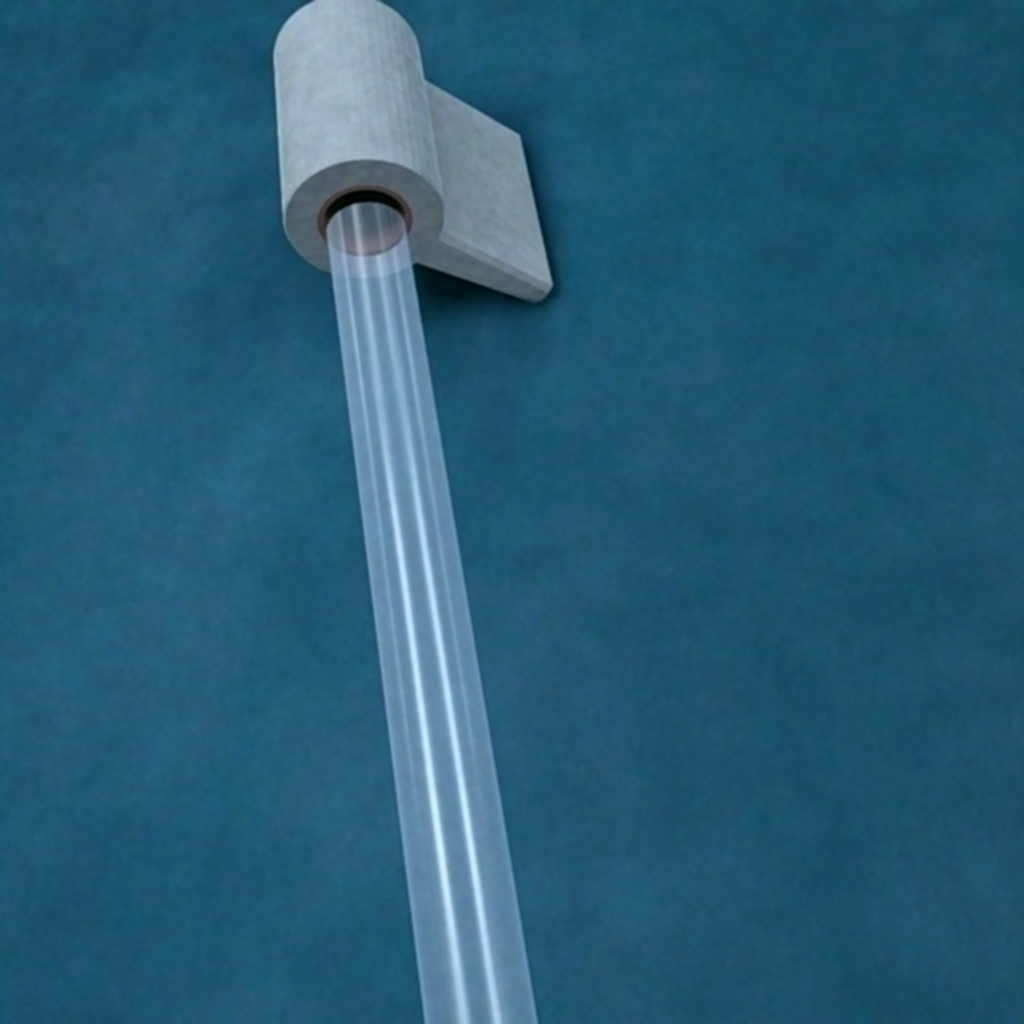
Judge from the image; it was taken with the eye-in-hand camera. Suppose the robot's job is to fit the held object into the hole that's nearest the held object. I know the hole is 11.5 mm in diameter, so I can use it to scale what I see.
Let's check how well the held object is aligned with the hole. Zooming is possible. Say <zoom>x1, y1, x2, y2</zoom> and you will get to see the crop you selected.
<zoom>130, 120, 510, 500</zoom>
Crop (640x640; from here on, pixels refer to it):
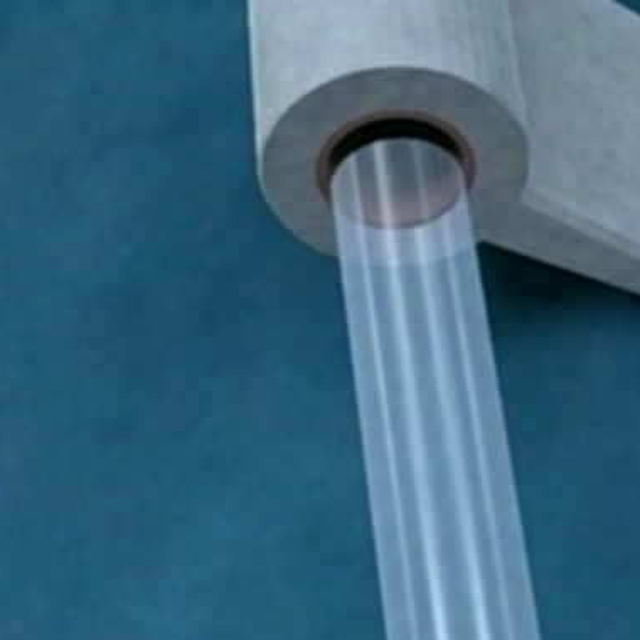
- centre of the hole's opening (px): [396, 171]
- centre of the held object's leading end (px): [397, 186]
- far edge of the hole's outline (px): [401, 222]
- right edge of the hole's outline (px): [466, 165]
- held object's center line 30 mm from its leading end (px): [441, 488]
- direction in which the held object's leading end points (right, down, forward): [-0.17, -0.87, 0.46]
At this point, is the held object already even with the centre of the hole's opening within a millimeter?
yes
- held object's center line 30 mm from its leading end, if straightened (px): [429, 473]
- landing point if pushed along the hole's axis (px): [397, 182]
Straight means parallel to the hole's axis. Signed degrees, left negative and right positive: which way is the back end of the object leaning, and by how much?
+1.6°
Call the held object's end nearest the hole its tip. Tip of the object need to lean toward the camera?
No
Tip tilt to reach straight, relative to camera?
4.0° away from the camera.
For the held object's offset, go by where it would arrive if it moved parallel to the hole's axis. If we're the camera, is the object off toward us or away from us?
away from us
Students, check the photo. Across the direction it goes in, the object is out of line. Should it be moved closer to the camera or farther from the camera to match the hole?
Closer
